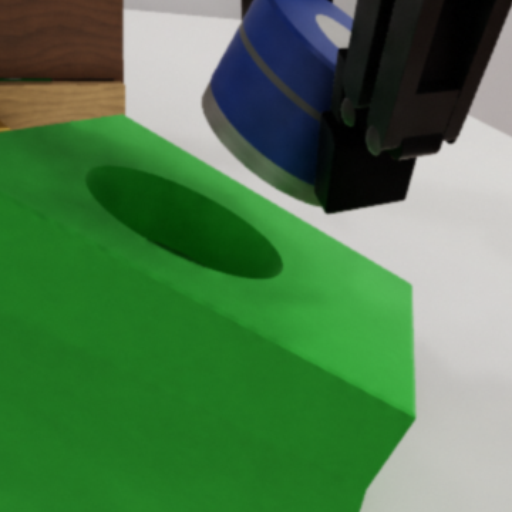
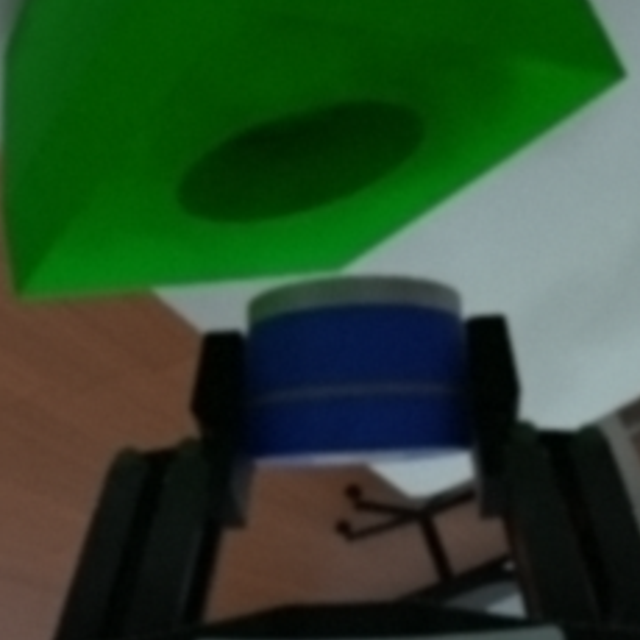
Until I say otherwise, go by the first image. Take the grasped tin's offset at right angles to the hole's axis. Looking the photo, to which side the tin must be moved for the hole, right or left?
Left
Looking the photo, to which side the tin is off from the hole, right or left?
Right
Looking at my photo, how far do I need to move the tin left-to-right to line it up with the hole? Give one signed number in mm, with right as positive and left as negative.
-9.9 mm
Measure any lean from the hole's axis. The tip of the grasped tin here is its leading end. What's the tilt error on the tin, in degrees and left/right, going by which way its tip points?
6° left
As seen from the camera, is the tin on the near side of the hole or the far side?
far
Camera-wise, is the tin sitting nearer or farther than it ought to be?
farther
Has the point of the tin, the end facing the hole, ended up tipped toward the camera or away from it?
Away from it
